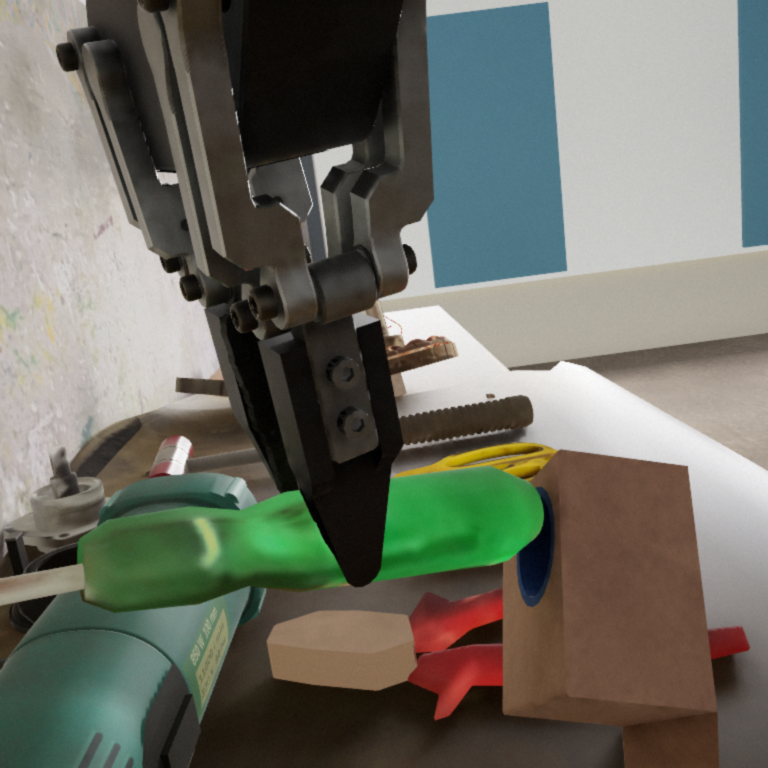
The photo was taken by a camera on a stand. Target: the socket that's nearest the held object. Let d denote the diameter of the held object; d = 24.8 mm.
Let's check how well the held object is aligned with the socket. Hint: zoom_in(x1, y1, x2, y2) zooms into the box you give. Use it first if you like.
zoom_in(150, 330, 570, 750)
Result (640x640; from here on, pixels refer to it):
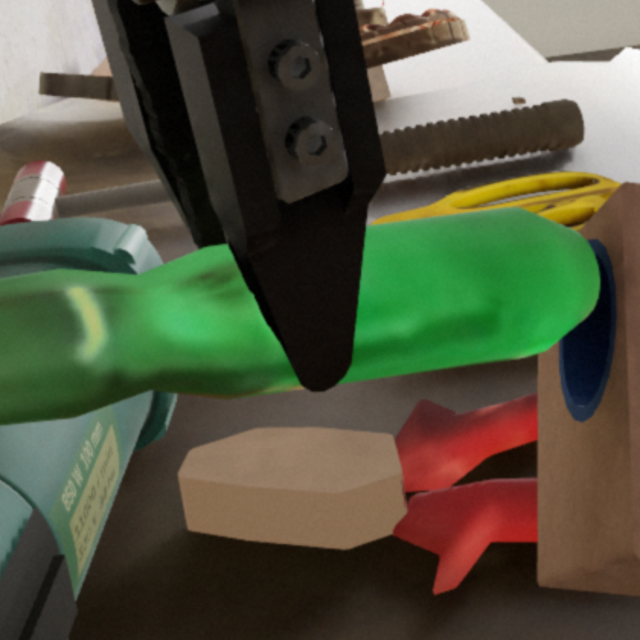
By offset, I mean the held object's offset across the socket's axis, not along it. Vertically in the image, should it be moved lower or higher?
Lower
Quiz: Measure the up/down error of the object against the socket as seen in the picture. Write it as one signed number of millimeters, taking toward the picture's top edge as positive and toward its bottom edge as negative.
+9 mm
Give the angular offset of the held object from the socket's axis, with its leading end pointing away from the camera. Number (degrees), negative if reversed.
22
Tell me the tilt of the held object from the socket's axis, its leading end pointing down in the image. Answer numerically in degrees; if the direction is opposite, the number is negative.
-13
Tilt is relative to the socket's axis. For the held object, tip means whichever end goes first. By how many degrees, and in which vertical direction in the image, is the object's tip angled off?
13° up
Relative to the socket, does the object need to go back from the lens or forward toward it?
Back from the lens, 2 mm.
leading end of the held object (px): [569, 273]
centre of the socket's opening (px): [585, 328]
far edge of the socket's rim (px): [563, 324]
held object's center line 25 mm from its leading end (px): [447, 291]
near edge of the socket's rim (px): [610, 333]
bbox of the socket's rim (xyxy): [562, 253, 611, 406]
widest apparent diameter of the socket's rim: 153 px
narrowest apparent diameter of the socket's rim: 47 px
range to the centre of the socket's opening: 21.0 cm
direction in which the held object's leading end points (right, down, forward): [0.87, -0.04, 0.48]
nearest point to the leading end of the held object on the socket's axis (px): [561, 325]
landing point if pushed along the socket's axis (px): [593, 276]
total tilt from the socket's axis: 25°
